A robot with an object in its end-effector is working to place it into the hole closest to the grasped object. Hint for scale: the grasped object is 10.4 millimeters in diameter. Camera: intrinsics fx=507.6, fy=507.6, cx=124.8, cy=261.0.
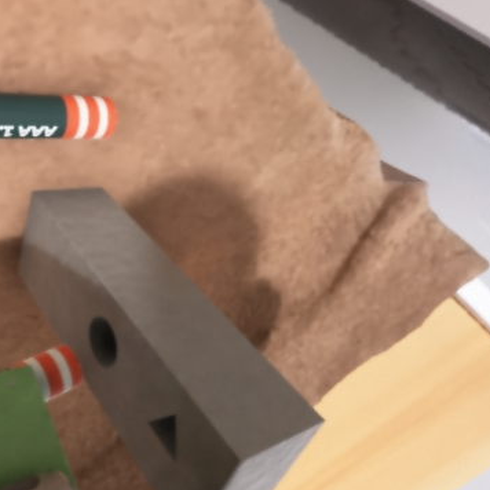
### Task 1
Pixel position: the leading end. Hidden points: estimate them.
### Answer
(75, 362)
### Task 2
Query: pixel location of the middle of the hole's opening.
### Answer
(102, 342)
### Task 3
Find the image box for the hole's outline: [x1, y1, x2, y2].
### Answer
[89, 316, 117, 368]
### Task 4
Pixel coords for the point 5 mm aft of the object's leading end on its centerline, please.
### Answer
(57, 371)
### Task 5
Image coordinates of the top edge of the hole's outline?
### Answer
(96, 316)
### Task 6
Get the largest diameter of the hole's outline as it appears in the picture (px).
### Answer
53 px
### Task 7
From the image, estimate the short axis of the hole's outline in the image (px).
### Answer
26 px
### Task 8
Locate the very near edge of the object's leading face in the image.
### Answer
(83, 361)
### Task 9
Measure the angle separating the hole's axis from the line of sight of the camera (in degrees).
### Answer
60.6°
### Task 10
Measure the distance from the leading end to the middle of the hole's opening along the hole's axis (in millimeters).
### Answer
6.7 mm
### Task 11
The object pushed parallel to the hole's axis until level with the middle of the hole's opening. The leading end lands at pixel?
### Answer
(99, 356)
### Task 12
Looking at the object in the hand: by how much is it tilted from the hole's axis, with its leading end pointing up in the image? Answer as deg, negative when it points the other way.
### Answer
+8.7
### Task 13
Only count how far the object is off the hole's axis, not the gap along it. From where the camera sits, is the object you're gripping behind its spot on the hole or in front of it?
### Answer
Behind
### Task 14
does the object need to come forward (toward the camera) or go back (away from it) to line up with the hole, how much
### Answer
forward, 3.2 mm
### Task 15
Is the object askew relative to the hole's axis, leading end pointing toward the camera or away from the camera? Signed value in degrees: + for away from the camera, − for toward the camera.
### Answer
-3.5
